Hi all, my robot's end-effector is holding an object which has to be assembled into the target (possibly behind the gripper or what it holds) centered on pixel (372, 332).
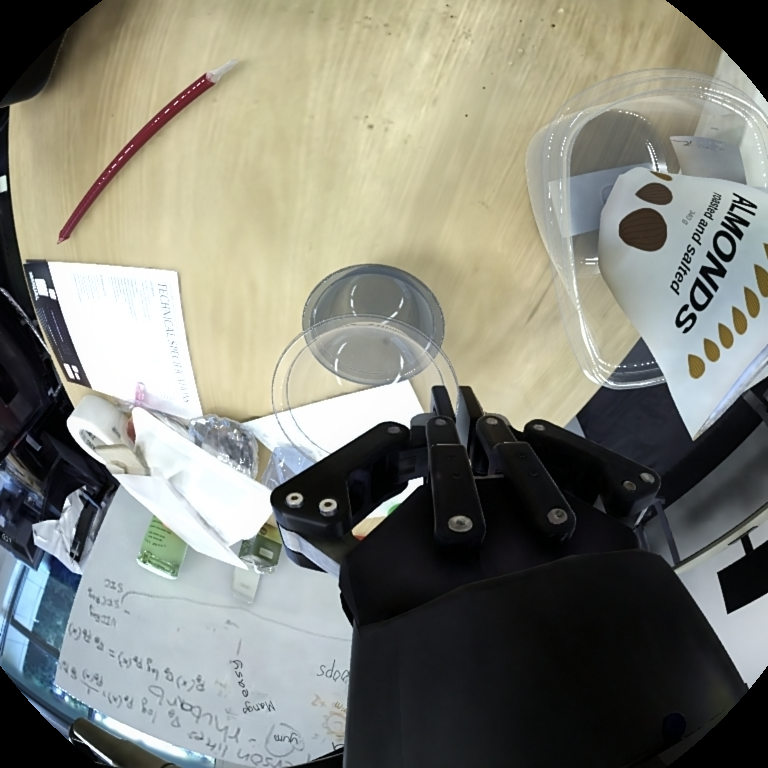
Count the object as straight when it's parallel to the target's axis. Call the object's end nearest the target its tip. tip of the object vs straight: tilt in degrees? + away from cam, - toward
+14.6°
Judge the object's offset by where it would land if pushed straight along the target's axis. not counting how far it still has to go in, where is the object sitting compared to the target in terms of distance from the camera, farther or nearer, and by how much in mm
farther, 11.7 mm
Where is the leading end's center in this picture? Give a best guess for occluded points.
(370, 364)
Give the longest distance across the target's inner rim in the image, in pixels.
126
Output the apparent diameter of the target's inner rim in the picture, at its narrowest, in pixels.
105
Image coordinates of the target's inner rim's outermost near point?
(380, 274)
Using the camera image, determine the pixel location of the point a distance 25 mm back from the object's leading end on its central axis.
(367, 382)
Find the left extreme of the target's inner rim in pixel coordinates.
(309, 324)
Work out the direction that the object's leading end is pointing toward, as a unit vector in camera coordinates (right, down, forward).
[0.03, -0.47, 0.88]
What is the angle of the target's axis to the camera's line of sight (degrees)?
33.8
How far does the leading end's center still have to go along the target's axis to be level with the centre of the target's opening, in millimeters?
19.4 mm
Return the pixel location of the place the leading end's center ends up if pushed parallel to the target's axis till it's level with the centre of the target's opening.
(372, 347)
